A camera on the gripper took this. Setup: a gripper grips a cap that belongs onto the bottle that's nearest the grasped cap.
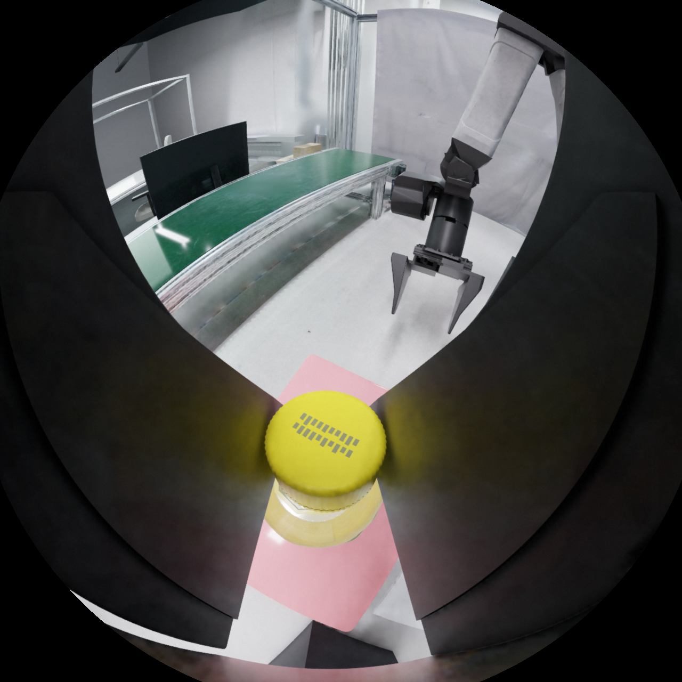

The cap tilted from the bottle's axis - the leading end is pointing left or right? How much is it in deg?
0 degrees
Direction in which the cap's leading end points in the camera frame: [-0.04, 0.76, 0.65]
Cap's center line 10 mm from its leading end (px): [325, 451]

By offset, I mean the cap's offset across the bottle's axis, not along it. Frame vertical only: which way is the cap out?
Toward the top

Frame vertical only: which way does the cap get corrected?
Toward the bottom

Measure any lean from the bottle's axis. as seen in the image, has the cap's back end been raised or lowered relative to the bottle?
it's been raised.
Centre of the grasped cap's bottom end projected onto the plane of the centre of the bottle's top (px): [326, 466]
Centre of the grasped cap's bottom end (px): [326, 464]
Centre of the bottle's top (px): [311, 477]
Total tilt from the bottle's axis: 14 degrees
